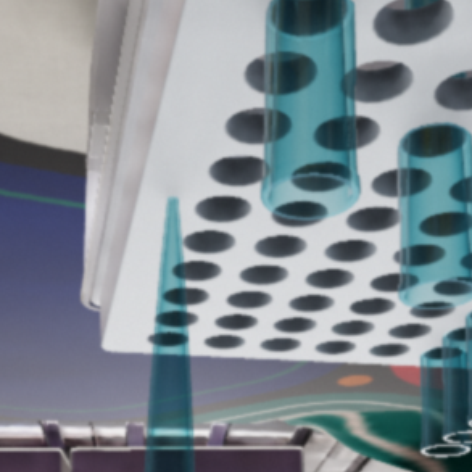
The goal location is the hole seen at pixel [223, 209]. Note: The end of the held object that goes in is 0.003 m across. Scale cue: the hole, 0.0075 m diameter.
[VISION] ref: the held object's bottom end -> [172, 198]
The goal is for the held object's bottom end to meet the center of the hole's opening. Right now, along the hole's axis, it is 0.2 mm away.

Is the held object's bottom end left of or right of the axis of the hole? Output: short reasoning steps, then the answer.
Leading end at [172, 198], hole at [223, 209]
Gap along the axis ≈ 0.2 mm
Pushed straight in, it lands at [172, 197]
Its miss has a component of 50.5 px left
Scale that way ≈ 7.52 px/mm
Offset = 50.5 / 7.52 = 6.7 mm
Final answer: Left
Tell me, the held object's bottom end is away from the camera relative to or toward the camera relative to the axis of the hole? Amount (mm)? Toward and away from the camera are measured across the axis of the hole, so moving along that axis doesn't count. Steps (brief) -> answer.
Leading end at [172, 198], hole at [223, 209]
Gap along the axis ≈ 0.2 mm
Pushed straight in, it lands at [172, 197]
Its miss has a component of 13.0 px toward the camera
Scale that way ≈ 3.48 px/mm
Offset = 13.0 / 3.48 = 3.7 mm
Final answer: 3.7 mm toward
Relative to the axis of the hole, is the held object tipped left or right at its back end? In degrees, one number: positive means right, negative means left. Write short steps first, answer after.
Leading end at [172, 198]
30 mm back along its center line: [170, 423]
If it were straight, that would be at [172, 421]
The difference has a component of 2.8 px left
At about 7.81 px/mm, that's 2.8 / 7.81 = 0.4 mm
Its back end leans asin(0.4 / 30) = 1° that way, so its leading end points right
Final answer: -1
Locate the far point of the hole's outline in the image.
[222, 222]
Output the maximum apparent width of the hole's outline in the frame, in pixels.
56
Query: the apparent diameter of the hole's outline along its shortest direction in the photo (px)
26
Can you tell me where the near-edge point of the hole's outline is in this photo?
[224, 196]
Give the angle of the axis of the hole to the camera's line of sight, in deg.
64
